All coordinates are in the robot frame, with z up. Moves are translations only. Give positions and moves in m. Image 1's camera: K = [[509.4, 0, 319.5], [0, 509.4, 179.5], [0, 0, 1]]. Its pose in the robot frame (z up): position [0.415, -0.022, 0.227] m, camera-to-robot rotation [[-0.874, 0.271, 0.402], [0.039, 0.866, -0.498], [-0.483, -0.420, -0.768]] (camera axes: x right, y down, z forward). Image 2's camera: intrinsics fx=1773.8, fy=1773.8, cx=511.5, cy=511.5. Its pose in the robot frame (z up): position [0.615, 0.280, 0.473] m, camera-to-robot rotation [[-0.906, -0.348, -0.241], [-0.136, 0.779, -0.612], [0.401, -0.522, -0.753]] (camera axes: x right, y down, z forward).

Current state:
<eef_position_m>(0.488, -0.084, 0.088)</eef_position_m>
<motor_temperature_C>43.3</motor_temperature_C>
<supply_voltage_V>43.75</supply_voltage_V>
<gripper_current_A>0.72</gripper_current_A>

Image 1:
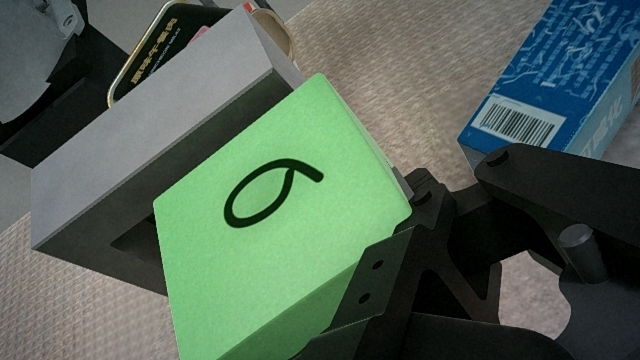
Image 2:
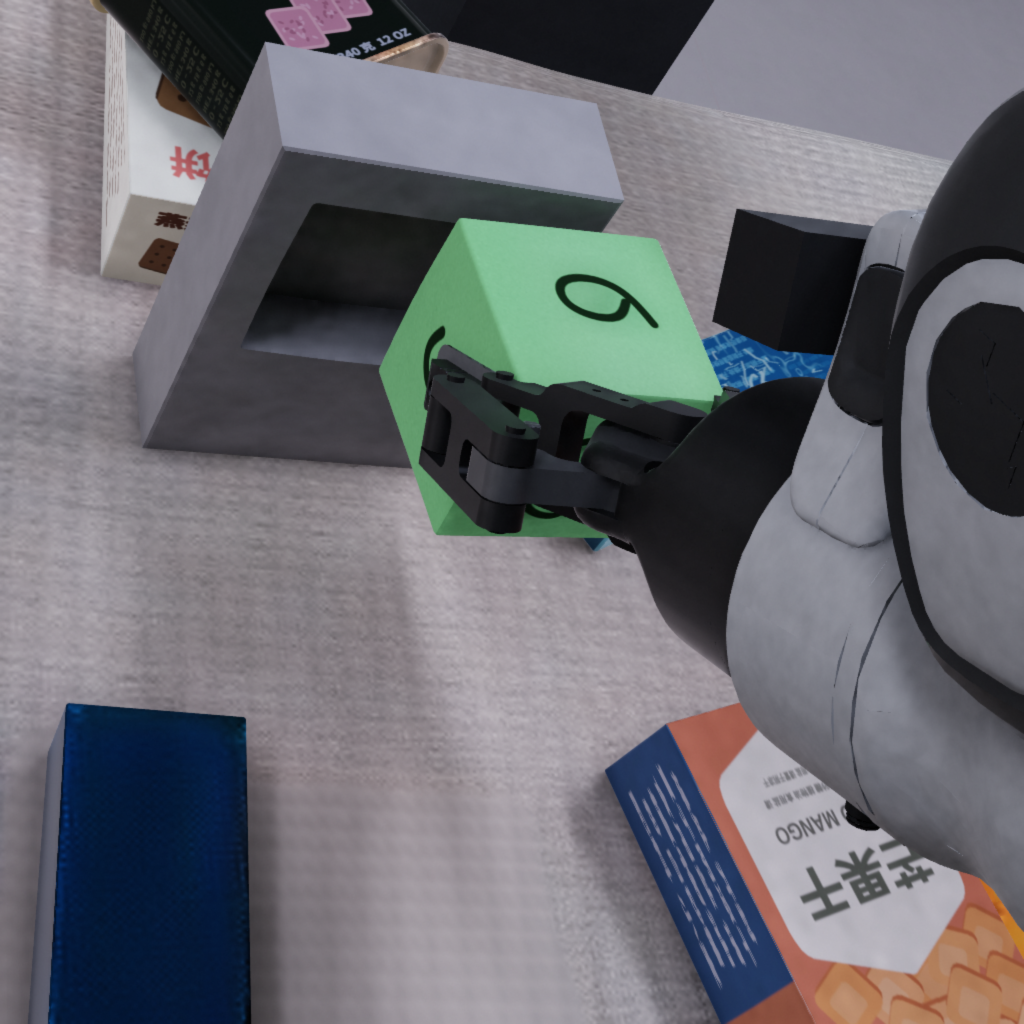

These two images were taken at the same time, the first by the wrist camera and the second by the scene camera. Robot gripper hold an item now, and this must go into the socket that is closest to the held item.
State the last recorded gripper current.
0.72 A

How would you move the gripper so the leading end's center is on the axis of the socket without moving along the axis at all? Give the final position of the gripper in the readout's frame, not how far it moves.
(0.520, -0.072, 0.069)
